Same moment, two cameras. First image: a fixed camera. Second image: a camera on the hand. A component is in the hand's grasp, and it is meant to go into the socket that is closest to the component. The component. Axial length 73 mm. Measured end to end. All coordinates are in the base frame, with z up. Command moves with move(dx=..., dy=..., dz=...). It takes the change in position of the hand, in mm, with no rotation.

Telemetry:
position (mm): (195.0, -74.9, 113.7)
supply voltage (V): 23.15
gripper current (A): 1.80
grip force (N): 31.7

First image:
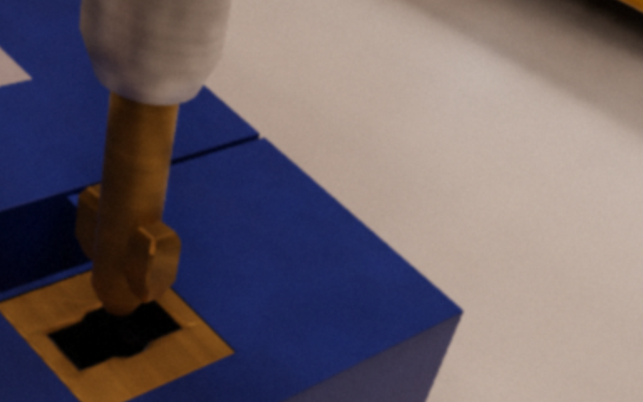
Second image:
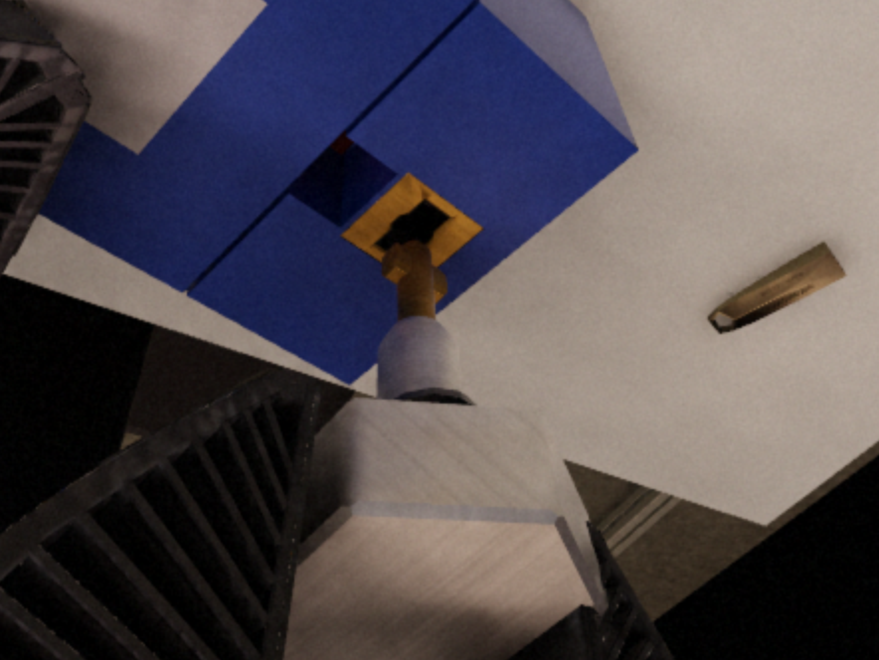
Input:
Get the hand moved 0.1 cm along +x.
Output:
move(dx=1.0, dy=0.0, dz=0.0)
